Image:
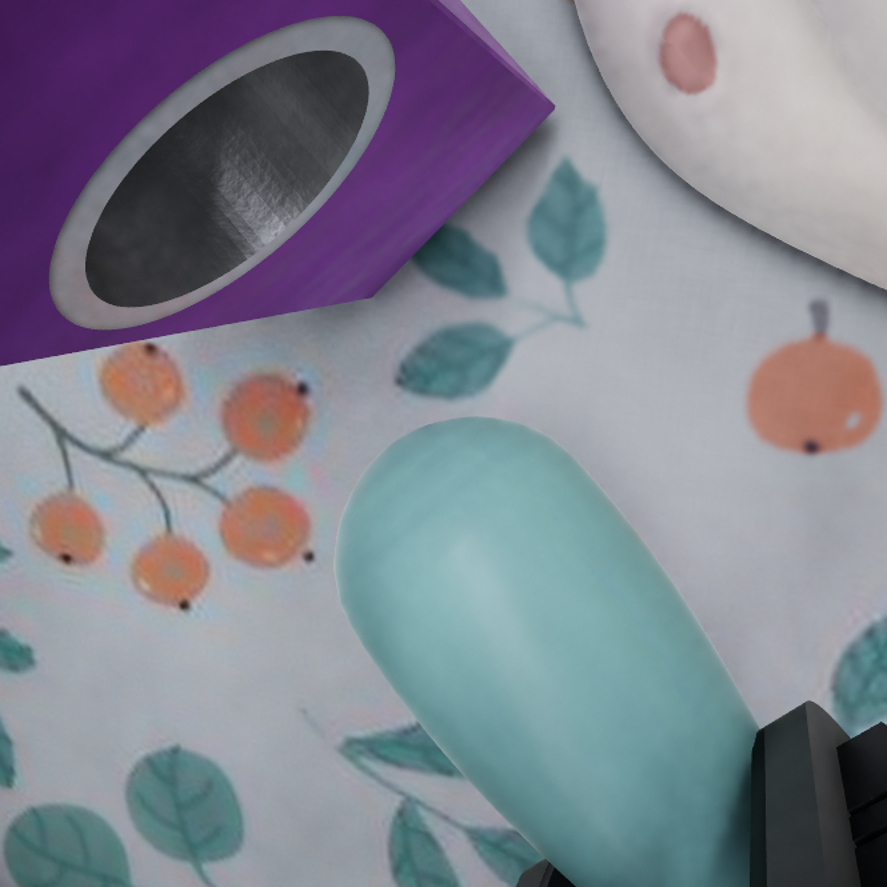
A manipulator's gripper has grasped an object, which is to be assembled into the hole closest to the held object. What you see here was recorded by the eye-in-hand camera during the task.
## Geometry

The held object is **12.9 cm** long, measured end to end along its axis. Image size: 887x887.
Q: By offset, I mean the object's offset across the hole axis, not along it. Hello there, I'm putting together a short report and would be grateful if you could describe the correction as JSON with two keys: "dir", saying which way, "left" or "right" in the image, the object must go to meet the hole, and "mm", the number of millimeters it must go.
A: {"dir": "right", "mm": 6}

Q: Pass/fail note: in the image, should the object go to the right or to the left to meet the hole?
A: To the right

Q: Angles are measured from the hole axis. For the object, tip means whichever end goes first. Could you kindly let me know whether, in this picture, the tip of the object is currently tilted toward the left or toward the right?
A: The tip is tilted toward the right.

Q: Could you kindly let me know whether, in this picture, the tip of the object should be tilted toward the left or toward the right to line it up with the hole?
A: The tip should be tilted toward the left.

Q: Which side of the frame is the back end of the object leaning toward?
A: Left

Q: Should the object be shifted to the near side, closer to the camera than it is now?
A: Yes

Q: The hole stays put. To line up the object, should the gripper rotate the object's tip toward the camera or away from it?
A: Rotate the tip 8° toward the camera.

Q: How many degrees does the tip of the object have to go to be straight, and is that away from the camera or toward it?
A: 8°, toward the camera
